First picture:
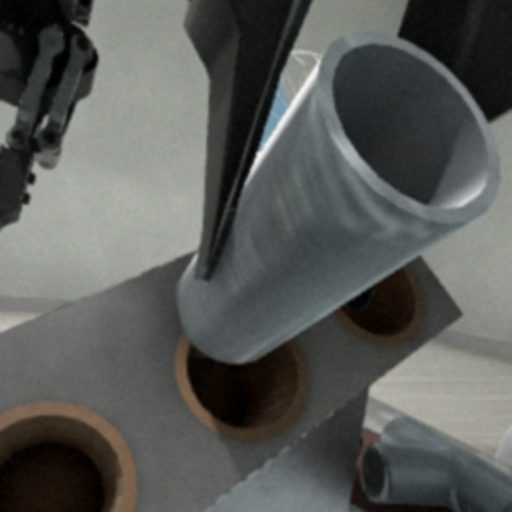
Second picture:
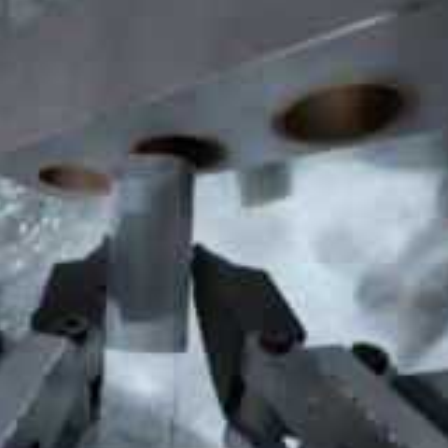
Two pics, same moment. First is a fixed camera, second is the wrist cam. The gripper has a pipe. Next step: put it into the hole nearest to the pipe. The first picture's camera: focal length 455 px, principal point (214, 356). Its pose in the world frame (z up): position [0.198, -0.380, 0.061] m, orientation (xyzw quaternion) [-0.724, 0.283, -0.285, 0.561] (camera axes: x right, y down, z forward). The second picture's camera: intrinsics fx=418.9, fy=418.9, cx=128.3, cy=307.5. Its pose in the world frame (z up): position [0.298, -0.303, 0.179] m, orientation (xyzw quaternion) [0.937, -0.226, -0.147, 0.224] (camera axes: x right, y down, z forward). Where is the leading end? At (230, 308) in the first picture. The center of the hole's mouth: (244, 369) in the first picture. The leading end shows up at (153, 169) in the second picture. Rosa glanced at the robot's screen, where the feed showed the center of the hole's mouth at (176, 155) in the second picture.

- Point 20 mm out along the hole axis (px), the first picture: (285, 336)
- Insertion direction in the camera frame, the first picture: [-0.32, 0.33, 0.89]
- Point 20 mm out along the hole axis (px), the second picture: (172, 216)
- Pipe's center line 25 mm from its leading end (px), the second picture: (150, 253)
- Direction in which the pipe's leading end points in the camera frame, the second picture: [0.04, -1.00, 0.00]
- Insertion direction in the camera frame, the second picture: [0.07, -1.00, 0.05]
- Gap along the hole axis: 0.009 m
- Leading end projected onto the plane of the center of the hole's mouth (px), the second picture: (155, 140)
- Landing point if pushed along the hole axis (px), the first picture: (216, 324)
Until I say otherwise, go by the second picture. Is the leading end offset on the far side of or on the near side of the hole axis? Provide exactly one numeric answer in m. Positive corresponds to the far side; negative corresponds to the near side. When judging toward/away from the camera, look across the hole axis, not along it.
-0.010
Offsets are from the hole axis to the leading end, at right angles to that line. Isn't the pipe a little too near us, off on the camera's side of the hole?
Yes
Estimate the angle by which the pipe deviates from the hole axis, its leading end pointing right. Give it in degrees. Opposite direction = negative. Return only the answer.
-1
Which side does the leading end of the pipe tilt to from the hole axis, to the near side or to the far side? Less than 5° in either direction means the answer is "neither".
neither
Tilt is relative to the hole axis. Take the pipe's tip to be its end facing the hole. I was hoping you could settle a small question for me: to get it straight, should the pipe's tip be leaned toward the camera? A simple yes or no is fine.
No
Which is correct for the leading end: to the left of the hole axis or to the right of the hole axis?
Left
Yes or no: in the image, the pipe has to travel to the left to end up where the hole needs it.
No
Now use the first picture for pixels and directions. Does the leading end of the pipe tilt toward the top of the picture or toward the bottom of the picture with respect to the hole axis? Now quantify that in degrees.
3° up
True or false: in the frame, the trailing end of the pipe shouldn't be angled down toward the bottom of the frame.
True
